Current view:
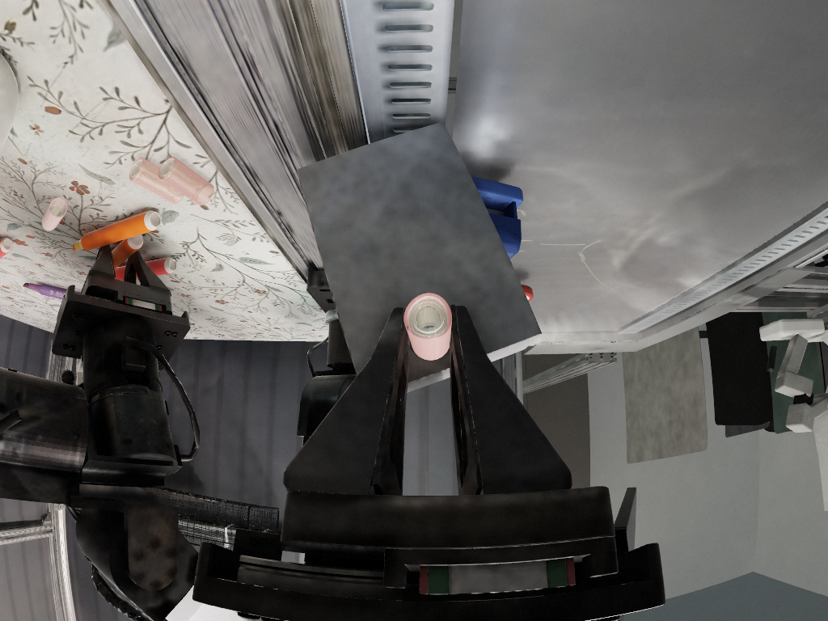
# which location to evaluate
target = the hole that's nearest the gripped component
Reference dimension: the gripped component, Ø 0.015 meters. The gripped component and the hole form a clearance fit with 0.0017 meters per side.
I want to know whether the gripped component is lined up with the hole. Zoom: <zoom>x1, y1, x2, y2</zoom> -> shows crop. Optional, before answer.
<zoom>380, 290, 480, 390</zoom>
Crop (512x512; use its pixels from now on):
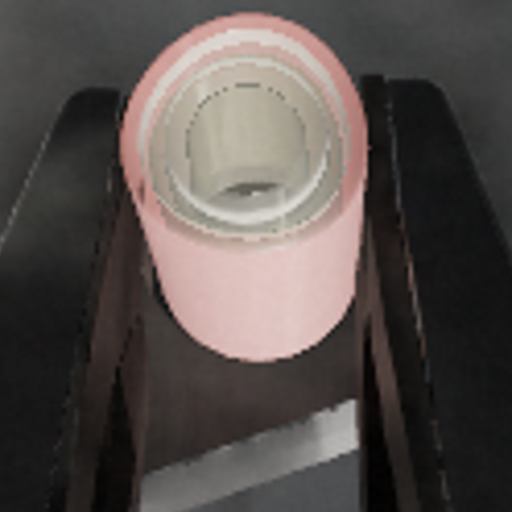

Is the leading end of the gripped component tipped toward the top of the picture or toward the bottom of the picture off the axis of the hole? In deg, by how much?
down, 1°

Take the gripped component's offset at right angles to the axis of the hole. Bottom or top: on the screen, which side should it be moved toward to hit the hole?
top

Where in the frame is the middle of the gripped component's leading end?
(259, 261)

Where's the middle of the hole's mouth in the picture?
(257, 232)

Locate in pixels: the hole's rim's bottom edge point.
(258, 354)

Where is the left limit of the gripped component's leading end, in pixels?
(158, 262)

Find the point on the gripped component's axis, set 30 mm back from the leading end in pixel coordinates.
(247, 155)

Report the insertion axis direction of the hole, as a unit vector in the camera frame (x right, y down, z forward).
[0.05, 0.26, 0.96]

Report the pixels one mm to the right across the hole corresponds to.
13.2

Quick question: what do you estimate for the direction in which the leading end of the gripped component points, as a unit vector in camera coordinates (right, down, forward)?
[0.06, 0.28, 0.96]

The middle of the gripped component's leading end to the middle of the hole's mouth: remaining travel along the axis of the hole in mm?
Hard to tell from nearly end-on: probably 0 to 5 mm. A side view would settle it.

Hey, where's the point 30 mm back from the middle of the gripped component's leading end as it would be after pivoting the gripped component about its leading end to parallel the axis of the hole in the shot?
(253, 167)

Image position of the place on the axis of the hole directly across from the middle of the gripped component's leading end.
(257, 228)

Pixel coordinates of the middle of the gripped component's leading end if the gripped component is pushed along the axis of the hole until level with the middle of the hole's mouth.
(259, 265)
